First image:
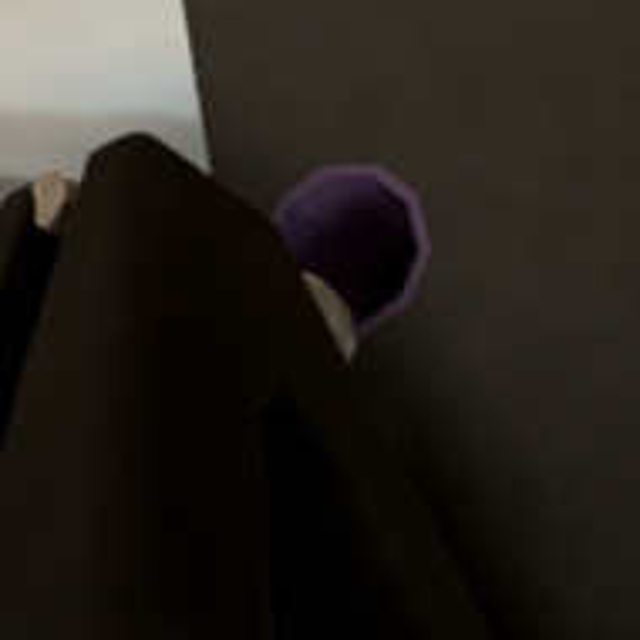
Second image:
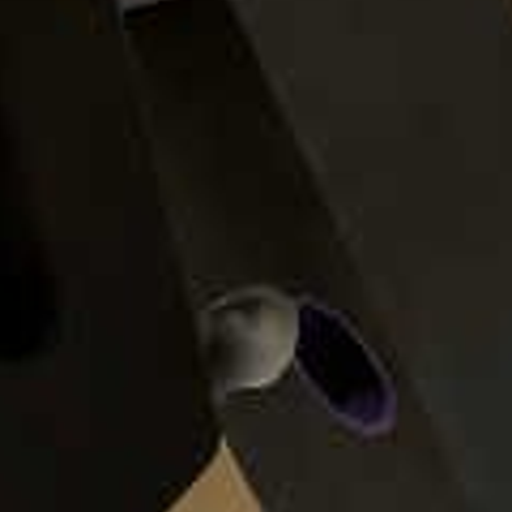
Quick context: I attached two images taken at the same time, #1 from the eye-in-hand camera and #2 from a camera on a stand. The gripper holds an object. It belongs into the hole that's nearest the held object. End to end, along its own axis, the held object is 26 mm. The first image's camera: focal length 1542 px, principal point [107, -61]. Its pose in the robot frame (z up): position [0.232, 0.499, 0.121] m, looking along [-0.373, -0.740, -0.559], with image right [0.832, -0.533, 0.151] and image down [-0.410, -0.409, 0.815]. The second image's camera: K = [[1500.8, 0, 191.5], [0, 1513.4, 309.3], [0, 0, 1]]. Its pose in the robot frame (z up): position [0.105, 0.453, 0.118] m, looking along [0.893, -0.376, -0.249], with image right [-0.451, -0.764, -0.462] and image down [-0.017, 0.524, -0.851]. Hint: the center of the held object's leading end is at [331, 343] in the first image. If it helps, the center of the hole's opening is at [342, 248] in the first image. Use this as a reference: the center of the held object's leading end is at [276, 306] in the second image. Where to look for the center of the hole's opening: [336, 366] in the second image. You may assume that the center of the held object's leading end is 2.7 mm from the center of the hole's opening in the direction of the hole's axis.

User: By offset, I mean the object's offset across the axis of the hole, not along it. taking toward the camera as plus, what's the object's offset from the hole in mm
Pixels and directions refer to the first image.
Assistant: +3.9 mm
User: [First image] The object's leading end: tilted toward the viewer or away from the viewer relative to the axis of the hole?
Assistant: toward
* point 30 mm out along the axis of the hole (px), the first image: [104, 101]
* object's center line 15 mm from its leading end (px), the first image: [178, 268]
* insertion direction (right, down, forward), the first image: [0.53, 0.41, 0.74]
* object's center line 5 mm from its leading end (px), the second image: [234, 351]
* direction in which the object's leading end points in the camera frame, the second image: [0.61, -0.63, 0.48]
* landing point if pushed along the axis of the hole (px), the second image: [304, 286]
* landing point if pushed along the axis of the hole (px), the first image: [349, 351]
